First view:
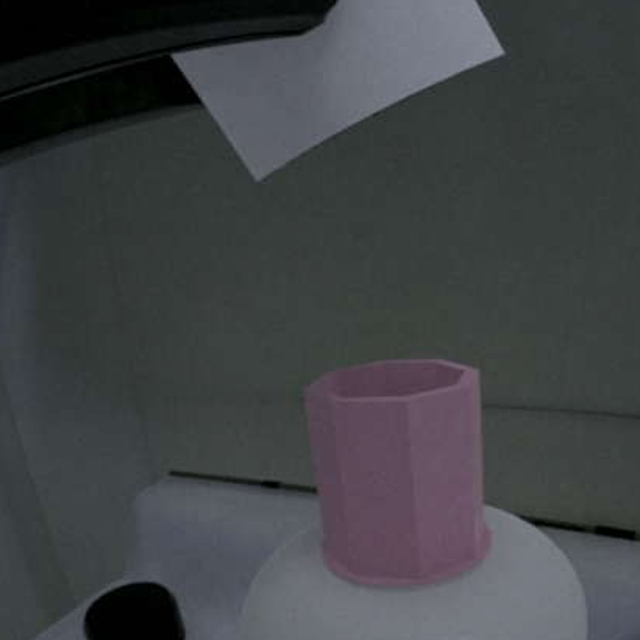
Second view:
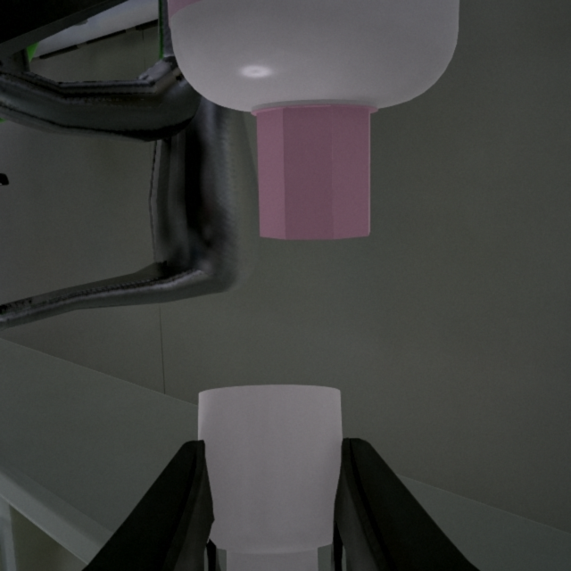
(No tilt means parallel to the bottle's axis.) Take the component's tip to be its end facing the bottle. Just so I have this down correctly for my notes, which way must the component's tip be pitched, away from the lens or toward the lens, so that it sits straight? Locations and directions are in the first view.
Toward
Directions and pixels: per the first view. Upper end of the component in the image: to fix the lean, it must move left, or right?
right
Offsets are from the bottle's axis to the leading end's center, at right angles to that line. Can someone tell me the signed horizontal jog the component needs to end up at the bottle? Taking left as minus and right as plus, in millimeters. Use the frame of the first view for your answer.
-0.9 mm
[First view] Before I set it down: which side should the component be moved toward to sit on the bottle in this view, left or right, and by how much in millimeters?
Left, 0.9 millimeters
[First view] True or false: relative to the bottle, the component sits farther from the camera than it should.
False
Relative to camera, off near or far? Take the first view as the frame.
Near
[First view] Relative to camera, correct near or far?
Far
